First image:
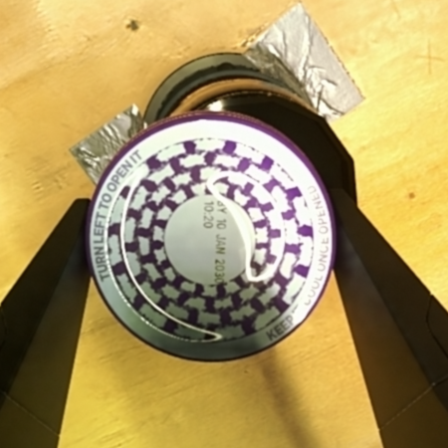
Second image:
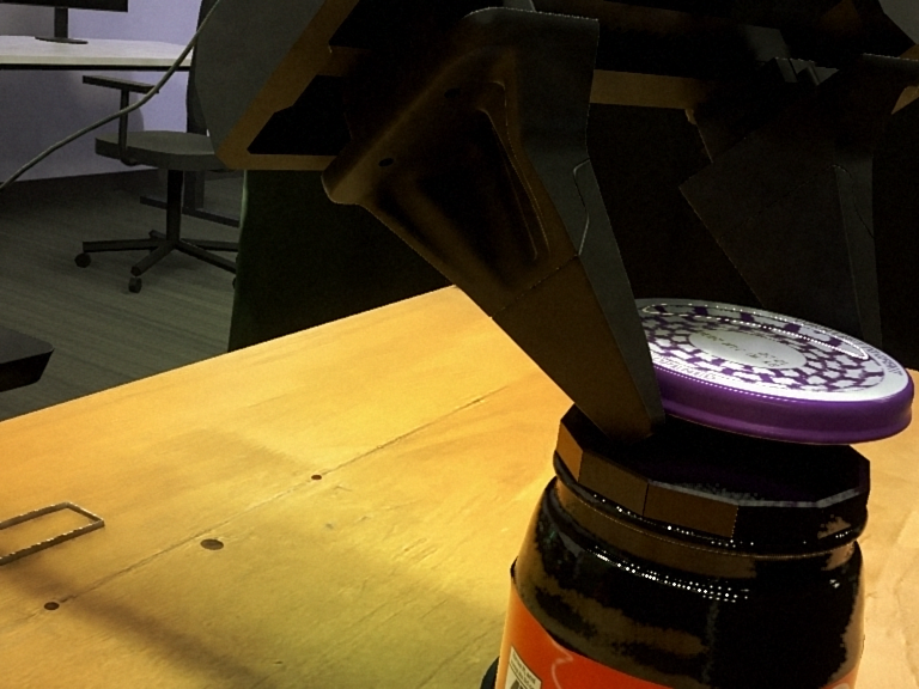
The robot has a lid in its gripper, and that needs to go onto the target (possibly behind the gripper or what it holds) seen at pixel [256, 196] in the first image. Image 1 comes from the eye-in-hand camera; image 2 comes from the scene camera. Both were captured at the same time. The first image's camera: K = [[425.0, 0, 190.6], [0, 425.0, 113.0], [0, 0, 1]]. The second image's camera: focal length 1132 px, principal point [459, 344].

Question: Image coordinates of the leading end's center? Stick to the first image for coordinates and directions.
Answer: [209, 231]

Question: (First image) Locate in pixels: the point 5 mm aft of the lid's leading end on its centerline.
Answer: [209, 237]

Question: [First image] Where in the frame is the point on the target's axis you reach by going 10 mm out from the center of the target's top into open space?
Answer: [261, 205]

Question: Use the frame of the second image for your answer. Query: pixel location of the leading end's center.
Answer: [740, 379]

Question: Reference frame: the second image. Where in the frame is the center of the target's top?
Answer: [714, 439]

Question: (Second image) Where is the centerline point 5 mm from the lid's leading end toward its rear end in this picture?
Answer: [745, 356]

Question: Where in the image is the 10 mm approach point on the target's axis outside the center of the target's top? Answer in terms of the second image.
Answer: [723, 392]

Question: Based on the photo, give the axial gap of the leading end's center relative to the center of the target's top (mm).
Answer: 8.4 mm

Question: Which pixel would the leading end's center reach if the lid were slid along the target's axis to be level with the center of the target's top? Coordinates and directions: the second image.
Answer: [732, 417]

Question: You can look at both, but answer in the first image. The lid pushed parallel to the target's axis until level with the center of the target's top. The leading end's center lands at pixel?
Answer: [208, 222]

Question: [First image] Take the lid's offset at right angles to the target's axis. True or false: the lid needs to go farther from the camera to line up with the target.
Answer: False

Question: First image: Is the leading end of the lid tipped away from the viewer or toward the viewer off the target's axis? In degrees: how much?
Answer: Away, 1°

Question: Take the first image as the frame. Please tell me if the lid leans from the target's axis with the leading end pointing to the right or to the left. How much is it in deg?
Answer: 0°

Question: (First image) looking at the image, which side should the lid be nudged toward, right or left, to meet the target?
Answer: right

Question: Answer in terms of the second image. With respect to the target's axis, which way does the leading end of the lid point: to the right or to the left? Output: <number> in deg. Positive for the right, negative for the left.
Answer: -1

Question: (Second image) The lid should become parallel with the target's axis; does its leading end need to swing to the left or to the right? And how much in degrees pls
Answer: Right, 1°
